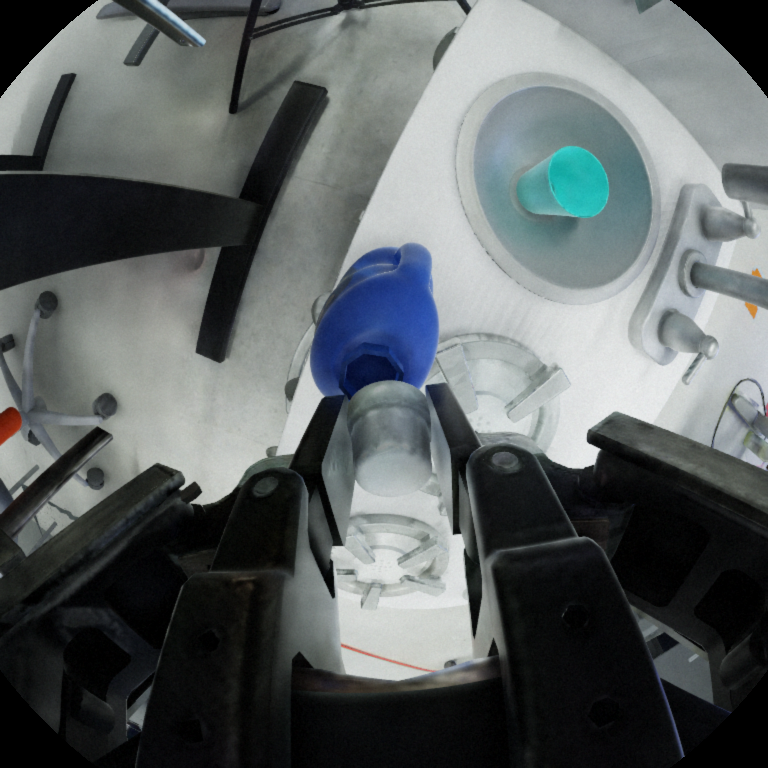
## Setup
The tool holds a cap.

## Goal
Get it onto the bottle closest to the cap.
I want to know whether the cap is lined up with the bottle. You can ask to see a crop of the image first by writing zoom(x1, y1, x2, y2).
zoom(290, 280, 500, 490)
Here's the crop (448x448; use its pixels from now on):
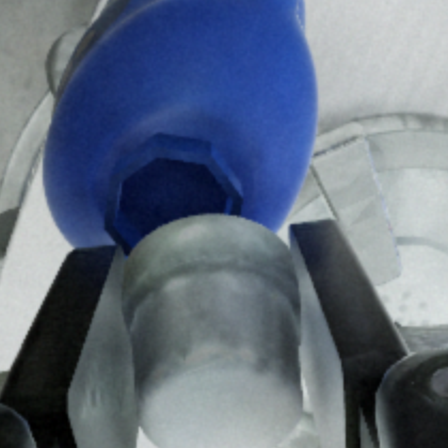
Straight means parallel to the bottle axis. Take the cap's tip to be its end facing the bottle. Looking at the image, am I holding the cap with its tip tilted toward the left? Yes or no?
Yes
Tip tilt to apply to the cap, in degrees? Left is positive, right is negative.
-2°
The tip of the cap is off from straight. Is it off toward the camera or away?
toward
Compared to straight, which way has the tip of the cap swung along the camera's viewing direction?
Toward the camera
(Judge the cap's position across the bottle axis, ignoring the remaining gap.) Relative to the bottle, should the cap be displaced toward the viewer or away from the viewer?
Toward the viewer
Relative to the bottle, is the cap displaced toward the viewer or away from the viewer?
Away from the viewer
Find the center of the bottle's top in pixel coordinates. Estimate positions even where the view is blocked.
(172, 214)
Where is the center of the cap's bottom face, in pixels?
(210, 285)
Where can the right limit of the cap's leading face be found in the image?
(299, 284)
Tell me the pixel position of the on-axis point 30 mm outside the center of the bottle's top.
(163, 334)
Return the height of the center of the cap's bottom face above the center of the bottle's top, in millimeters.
4
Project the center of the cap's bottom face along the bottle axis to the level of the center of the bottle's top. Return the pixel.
(209, 271)
